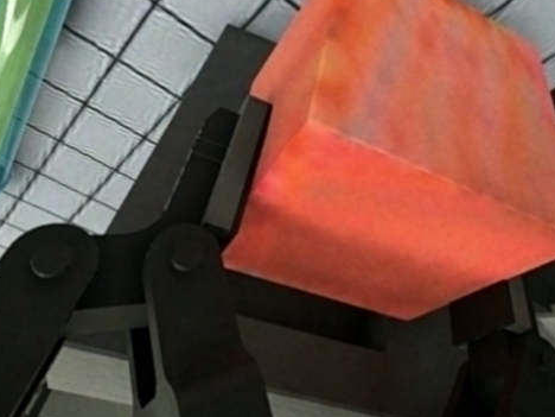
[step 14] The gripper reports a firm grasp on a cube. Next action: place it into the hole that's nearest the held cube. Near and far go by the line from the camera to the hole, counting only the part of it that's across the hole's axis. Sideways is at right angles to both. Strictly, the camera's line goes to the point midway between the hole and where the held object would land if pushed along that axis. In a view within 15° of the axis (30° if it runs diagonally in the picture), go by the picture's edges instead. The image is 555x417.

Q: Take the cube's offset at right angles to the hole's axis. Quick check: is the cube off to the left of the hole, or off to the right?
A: It's off to the right.
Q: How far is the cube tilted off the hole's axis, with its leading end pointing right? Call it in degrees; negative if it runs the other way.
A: -8
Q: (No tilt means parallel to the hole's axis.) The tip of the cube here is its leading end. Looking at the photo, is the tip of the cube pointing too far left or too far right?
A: It's pointing too far left.
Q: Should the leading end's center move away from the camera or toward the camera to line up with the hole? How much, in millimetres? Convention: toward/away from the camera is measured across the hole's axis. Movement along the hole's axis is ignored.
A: Toward, 6.8 mm
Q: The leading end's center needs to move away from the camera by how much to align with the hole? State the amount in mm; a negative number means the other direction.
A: -6.8
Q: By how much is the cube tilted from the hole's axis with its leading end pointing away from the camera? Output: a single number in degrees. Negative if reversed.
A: 1
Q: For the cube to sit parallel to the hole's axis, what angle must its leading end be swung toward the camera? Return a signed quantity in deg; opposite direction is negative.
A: 1
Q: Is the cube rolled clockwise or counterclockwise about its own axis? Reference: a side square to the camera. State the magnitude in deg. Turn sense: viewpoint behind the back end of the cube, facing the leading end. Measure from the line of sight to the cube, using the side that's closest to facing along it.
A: Counterclockwise, 31 degrees
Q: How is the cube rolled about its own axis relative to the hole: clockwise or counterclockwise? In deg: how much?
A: Counterclockwise, 2 degrees
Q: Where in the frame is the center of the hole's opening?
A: (297, 216)
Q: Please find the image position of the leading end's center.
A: (324, 192)
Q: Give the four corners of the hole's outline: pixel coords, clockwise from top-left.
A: (225, 109), (395, 170), (390, 354), (141, 290)
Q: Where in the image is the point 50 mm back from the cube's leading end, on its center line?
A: (406, 113)
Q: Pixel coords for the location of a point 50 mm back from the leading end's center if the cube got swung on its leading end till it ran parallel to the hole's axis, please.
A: (387, 97)
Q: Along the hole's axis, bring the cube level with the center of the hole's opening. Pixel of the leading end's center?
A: (314, 208)
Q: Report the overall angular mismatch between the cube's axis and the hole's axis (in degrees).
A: 8 degrees
